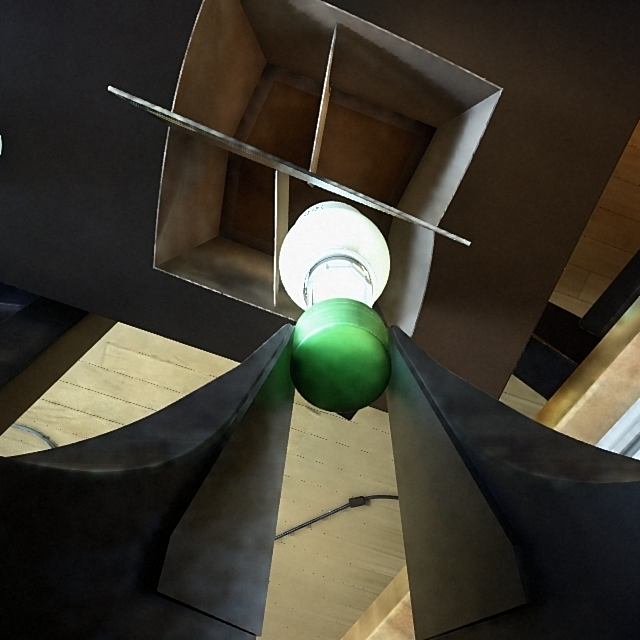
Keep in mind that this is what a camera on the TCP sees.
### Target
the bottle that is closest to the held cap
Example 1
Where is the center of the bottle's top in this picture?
(339, 300)
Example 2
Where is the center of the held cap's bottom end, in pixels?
(340, 341)
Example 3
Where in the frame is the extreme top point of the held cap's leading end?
(340, 297)
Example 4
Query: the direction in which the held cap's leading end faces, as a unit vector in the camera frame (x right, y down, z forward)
[0.02, -0.39, 0.92]
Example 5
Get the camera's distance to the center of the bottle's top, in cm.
14.4 cm
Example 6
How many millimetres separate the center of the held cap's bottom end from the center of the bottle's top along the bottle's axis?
Unclear from nearly end-on: probably 13 to 28 mm. A side view would settle it.
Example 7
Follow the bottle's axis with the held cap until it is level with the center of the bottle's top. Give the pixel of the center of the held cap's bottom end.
(338, 326)
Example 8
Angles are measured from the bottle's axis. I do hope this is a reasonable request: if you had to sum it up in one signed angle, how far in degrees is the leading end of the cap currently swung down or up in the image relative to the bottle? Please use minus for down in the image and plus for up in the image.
+7°
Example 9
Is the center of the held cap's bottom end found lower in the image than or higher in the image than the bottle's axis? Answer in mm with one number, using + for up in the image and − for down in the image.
-8
